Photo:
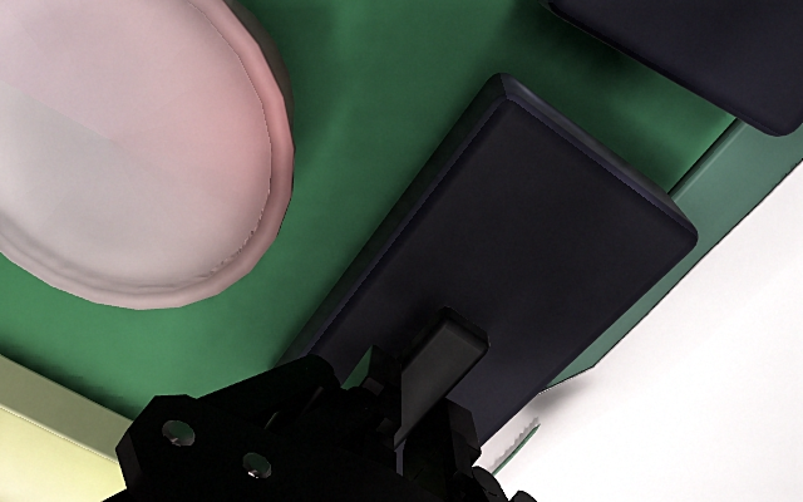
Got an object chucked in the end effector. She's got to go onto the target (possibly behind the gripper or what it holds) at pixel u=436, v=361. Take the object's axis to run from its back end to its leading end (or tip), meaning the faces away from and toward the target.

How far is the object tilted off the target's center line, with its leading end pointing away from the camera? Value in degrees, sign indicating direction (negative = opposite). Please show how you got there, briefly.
If it were straight, the object would be seen about 40° from end-on
It's seen about 37° from end-on
Its back end leans 40 - 37 = 3° towards the camera, so its leading end points away from the camera
=> 3

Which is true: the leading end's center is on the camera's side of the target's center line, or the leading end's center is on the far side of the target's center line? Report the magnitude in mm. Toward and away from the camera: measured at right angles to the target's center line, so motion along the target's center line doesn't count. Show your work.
Leading end at [402, 388], target at [436, 361]
Gap along the axis ≈ 17.1 mm
Pushed straight on, it lands at [408, 347]
Its miss has a component of 11.5 px towards the camera
Scale that way ≈ 2.94 px/mm
Offset = 11.5 / 2.94 = 3.9 mm
=> Camera's side, 3.9 mm

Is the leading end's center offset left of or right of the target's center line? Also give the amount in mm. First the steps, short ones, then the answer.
Leading end at [402, 388], target at [436, 361]
Gap along the axis ≈ 17.1 mm
Pushed straight on, it lands at [408, 347]
Its miss has a component of 29.4 px left
Scale that way ≈ 3.63 px/mm
Offset = 29.4 / 3.63 = 8.1 mm
=> Left, 8.1 mm

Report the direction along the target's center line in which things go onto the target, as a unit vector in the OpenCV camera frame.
[0.09, -0.46, 0.89]

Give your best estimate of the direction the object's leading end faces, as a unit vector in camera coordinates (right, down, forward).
[0.08, -0.40, 0.91]

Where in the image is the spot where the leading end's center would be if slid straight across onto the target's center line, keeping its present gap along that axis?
[434, 404]
